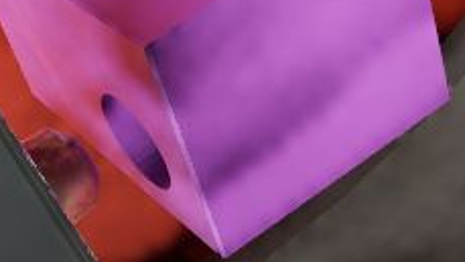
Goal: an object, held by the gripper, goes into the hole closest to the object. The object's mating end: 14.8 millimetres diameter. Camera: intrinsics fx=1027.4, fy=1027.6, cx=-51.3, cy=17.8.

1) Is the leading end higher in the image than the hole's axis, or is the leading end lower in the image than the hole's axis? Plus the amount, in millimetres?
higher, 2.2 mm

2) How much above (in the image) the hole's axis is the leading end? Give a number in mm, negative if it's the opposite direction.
2.2

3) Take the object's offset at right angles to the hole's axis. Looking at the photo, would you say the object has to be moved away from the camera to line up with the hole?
Yes

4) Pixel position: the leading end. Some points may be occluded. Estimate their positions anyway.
(87, 155)

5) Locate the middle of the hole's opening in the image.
(134, 141)

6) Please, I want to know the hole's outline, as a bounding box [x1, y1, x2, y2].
[100, 93, 171, 190]

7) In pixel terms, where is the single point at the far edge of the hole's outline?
(122, 149)

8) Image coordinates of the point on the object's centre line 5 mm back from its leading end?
(59, 173)

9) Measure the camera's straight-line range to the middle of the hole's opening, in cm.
15.9 cm

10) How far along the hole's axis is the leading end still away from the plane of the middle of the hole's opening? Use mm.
7.7 mm

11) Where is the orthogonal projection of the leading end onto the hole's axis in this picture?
(93, 169)

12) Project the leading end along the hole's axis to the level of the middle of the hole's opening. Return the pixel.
(129, 127)

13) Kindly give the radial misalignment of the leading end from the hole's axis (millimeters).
3.1 mm

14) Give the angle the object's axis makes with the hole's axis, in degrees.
1°
